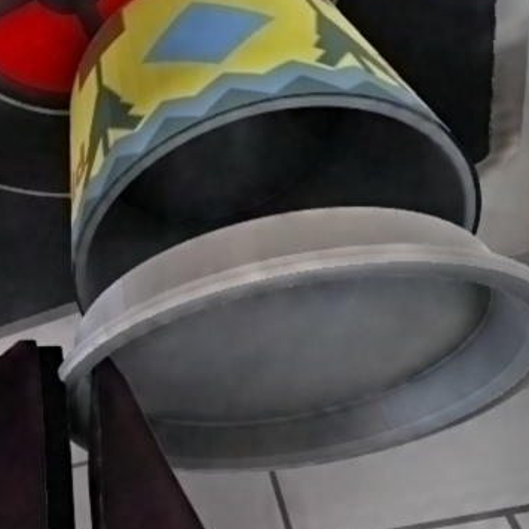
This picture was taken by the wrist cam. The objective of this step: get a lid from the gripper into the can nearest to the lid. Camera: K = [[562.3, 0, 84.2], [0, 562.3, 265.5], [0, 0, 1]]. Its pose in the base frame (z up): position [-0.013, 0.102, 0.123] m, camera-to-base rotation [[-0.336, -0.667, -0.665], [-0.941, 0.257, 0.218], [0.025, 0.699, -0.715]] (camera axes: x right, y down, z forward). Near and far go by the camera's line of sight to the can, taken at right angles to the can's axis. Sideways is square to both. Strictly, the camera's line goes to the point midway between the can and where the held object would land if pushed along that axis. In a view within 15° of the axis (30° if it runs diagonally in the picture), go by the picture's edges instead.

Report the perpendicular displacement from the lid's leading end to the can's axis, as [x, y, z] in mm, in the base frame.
[0.2, -2.6, 0.0]

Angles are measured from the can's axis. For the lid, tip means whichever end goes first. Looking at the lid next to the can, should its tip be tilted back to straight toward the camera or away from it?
Its tip should be tilted back away from the camera.

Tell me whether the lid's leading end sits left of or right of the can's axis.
Left

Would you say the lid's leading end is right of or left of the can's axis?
Left

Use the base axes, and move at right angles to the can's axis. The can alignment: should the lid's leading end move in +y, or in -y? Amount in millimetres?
-y, 3 mm

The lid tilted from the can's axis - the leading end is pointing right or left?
Right

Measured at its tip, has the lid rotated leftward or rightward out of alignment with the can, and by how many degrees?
Rightward, 2.8°

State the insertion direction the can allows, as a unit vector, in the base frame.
[0.00, 0.00, -1.00]
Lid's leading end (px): (270, 339)
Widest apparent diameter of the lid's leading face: 430 px
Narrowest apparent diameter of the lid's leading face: 194 px
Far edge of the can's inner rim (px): (298, 368)
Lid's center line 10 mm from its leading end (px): (288, 404)
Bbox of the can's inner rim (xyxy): [85, 107, 466, 377]
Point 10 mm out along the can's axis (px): (283, 320)
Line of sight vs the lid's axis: 63.4°
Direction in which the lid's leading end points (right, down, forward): [-0.04, -0.80, 0.59]
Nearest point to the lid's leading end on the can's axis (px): (288, 334)
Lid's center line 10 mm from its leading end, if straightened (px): (290, 398)
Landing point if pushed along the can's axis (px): (250, 277)
